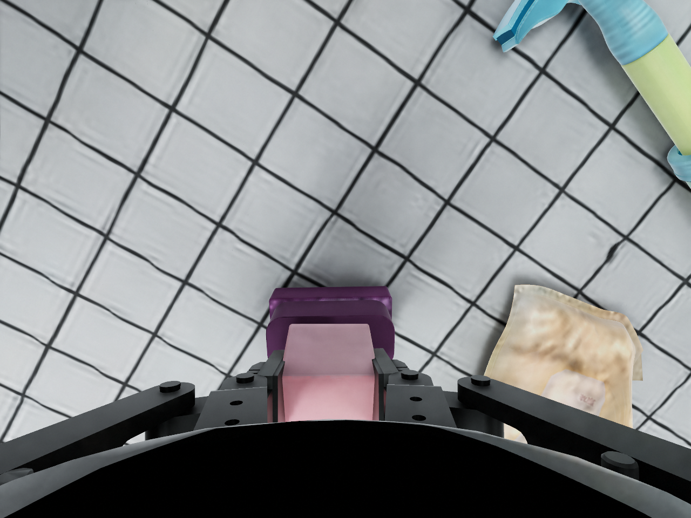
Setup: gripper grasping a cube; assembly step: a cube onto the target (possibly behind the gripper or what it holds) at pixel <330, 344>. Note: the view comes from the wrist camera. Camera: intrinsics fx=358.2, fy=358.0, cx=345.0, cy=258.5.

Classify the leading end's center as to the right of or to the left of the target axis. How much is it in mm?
0.5 mm left
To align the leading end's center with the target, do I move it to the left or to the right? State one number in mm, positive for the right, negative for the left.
0.5
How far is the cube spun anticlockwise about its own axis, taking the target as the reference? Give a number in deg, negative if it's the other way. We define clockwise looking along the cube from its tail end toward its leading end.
-1
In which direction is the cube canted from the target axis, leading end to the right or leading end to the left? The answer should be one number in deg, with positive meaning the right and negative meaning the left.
-1
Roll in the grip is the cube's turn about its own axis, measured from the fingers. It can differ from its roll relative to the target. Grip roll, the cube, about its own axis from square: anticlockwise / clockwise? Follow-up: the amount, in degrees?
1° clockwise
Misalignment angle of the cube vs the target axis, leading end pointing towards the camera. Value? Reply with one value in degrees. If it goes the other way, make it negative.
8
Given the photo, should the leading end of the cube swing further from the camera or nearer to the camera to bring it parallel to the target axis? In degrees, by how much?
8° further
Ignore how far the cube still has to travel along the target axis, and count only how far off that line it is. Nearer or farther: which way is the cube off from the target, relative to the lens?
Nearer
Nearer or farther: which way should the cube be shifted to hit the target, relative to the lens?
Farther
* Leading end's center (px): (329, 354)
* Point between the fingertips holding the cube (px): (329, 379)
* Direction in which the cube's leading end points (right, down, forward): [-0.04, -0.37, 0.93]
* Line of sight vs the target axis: 27°
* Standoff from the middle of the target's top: 12.9 mm
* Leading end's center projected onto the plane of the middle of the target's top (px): (329, 340)
